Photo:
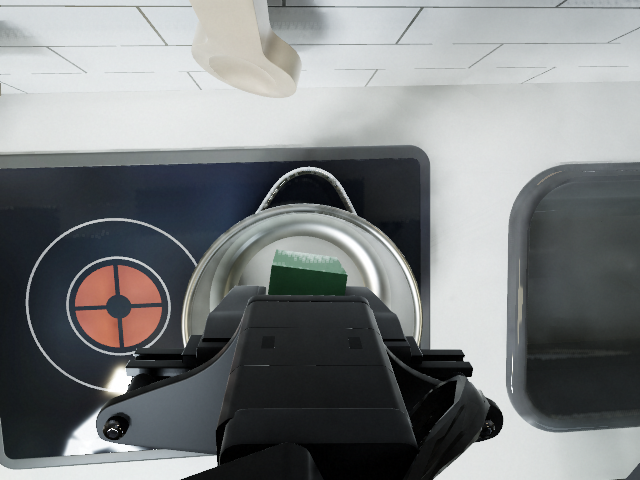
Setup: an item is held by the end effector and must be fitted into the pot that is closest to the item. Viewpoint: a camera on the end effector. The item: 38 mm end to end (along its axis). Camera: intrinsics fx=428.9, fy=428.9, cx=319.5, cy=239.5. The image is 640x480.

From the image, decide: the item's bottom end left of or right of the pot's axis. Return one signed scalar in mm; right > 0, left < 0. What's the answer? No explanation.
-2.6
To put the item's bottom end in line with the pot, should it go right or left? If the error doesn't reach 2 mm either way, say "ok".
right
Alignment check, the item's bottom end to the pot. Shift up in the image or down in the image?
down
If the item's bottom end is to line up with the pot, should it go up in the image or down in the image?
down
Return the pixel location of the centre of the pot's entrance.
[304, 325]
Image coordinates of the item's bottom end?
[301, 294]
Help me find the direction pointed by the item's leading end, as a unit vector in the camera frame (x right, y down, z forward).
[-0.06, -0.12, 0.99]
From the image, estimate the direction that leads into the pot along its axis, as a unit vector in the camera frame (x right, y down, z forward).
[-0.08, -0.10, 0.99]
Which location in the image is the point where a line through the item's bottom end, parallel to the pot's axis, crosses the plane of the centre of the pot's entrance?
[299, 281]
